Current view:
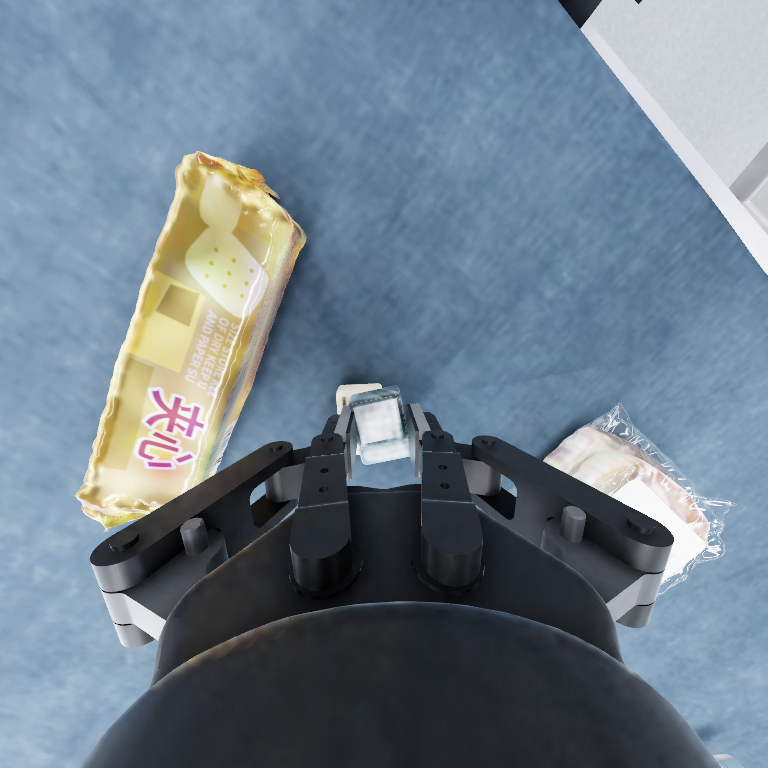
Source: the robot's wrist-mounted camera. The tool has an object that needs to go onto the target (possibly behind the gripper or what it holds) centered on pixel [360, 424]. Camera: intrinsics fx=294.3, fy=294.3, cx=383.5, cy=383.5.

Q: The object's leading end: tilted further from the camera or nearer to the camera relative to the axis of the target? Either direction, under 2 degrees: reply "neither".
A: neither
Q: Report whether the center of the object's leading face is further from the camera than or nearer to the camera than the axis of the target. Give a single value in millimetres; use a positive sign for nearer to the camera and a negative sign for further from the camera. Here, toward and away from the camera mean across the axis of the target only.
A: 4.8
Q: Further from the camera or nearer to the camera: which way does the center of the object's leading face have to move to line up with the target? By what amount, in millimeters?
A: further, 4.8 mm
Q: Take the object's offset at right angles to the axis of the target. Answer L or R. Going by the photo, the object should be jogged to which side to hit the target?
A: L
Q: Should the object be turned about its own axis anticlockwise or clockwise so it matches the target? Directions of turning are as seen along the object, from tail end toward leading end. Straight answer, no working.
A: clockwise
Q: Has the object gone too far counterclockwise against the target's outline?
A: Yes
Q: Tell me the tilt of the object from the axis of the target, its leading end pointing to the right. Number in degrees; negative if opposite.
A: 1
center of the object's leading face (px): (380, 418)
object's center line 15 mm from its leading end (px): (381, 429)
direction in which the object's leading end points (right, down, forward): [-0.02, -0.27, 0.96]
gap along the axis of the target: 2.7 mm
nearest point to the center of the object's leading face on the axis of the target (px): (360, 426)
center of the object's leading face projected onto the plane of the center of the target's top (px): (380, 416)
